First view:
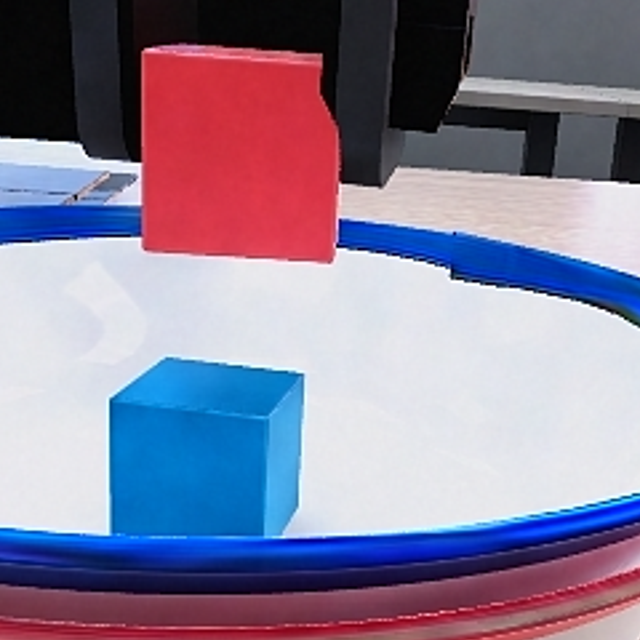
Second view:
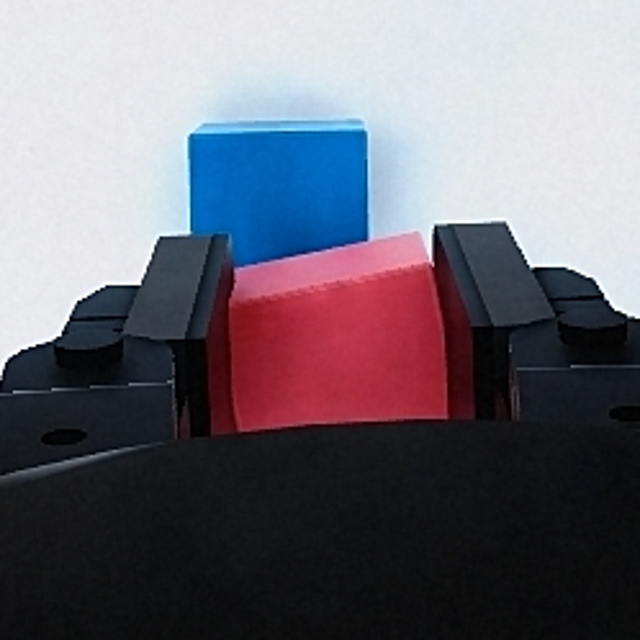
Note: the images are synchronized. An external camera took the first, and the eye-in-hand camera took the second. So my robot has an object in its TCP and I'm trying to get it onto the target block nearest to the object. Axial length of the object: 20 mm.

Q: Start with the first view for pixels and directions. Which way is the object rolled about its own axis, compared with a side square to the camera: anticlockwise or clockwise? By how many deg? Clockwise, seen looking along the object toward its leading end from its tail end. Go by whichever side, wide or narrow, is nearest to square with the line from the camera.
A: Clockwise, 5°

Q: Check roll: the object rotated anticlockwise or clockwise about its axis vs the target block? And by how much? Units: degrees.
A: Anticlockwise, 10°

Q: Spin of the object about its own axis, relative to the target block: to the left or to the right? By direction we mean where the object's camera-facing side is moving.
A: Right

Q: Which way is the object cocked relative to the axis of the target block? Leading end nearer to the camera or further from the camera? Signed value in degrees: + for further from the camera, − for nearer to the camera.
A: 1

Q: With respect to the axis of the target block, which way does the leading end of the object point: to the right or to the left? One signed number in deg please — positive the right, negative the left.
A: 0

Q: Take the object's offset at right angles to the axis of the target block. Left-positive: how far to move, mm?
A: 3.7 mm

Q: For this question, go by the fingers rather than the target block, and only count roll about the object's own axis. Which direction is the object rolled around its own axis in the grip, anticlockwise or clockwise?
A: Anticlockwise

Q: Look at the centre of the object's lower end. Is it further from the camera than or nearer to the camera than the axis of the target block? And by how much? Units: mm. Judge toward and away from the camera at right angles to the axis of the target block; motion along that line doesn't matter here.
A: Nearer, 11.7 mm

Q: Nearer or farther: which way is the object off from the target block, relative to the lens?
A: Nearer
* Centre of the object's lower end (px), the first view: x=247, y=240
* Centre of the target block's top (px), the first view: x=212, y=383
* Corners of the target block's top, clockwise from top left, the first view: x=106, y=397, x=164, y=354, x=307, y=371, x=269, y=417
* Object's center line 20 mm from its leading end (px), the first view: x=252, y=56
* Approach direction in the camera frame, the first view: [-0.07, 0.94, 0.33]
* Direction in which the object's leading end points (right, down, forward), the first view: [-0.07, 0.94, 0.34]
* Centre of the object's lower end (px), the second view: x=342, y=345
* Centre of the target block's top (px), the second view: x=279, y=221
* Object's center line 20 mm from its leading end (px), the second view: x=343, y=391
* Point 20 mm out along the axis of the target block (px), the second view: x=273, y=245
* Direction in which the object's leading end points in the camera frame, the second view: [0.01, -0.06, 1.00]
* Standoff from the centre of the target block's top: 21.0 mm
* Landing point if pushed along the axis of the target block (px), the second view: x=341, y=310
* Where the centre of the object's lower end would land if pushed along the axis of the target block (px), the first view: x=241, y=414

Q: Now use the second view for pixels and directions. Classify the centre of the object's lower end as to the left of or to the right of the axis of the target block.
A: Right

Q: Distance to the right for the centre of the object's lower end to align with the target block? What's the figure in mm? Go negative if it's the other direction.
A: -7.0
